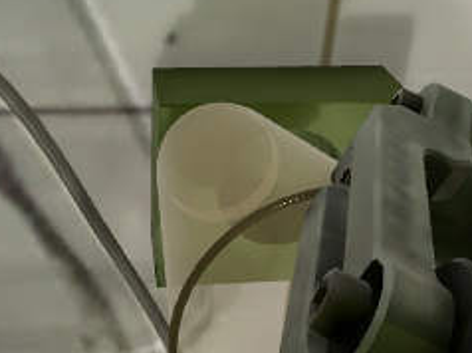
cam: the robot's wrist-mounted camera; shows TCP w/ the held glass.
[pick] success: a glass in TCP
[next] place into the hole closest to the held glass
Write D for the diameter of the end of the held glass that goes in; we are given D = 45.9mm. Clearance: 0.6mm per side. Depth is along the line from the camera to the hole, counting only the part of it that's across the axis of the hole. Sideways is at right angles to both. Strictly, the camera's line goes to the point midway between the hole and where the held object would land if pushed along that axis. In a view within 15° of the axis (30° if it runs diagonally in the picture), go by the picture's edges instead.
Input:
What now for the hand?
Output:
Swing the glass's rear end 6.8° to the left and 3.0° away from the viewer, pivoting on its leading end. Move the glass 0.0177 m to the right and 0.0245 m away from the viewer. Then push it straight in.
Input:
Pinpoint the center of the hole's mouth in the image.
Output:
[283, 189]
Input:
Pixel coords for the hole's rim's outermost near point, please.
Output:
[263, 134]
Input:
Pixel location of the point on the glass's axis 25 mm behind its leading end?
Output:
[236, 190]
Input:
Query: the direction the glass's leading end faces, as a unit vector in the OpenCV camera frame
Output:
[-0.22, -0.35, 0.91]
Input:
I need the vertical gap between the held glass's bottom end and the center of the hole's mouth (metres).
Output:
0.0053
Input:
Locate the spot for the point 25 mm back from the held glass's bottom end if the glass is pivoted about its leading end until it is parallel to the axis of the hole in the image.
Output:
[228, 197]
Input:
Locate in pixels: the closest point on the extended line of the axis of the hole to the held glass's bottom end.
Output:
[287, 197]
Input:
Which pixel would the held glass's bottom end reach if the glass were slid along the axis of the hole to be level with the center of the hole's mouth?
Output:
[213, 151]
